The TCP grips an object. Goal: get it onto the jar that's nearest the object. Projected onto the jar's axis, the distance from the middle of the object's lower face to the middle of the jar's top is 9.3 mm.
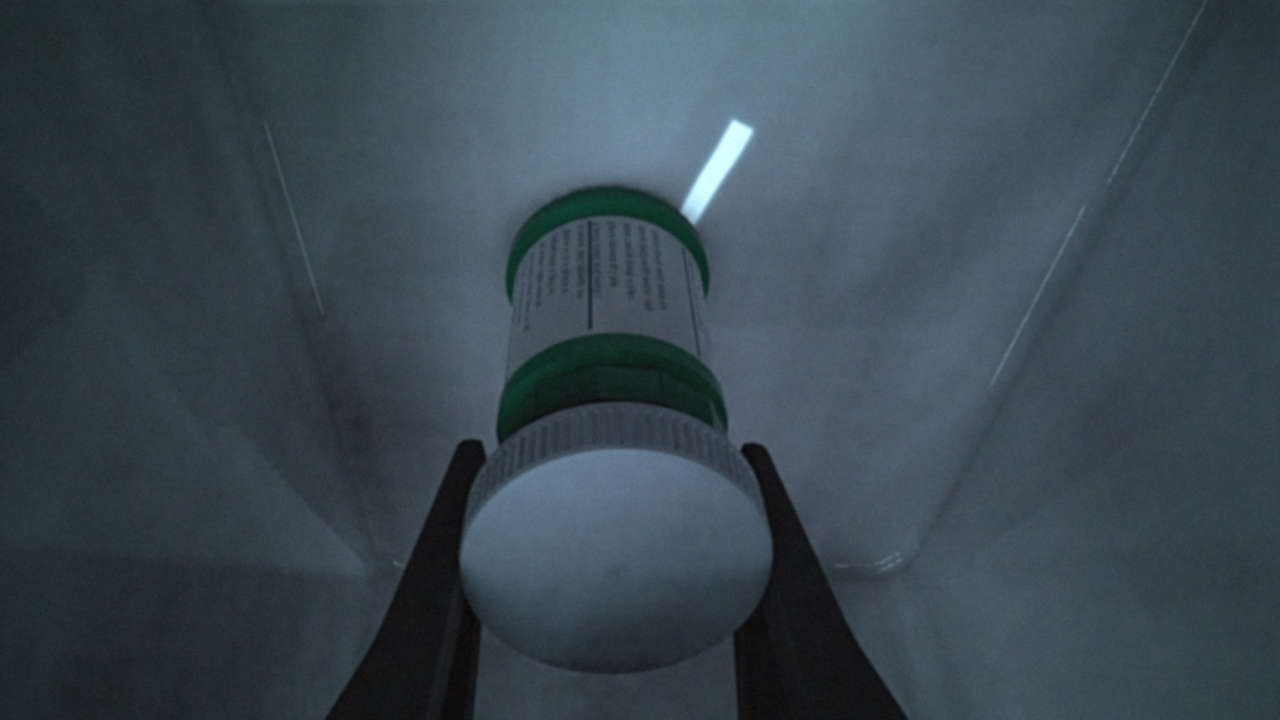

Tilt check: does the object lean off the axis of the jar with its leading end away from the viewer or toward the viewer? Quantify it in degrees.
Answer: away, 13 degrees
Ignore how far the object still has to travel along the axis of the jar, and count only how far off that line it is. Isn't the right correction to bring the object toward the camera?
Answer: No
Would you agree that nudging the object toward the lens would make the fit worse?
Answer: Yes
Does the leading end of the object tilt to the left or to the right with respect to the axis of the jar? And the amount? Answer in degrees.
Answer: 0 degrees
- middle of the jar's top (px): (614, 478)
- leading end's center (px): (615, 524)
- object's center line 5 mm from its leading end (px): (616, 550)
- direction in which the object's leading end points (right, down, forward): [-0.05, -0.51, 0.86]
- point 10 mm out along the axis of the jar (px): (616, 536)
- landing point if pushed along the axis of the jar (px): (614, 471)
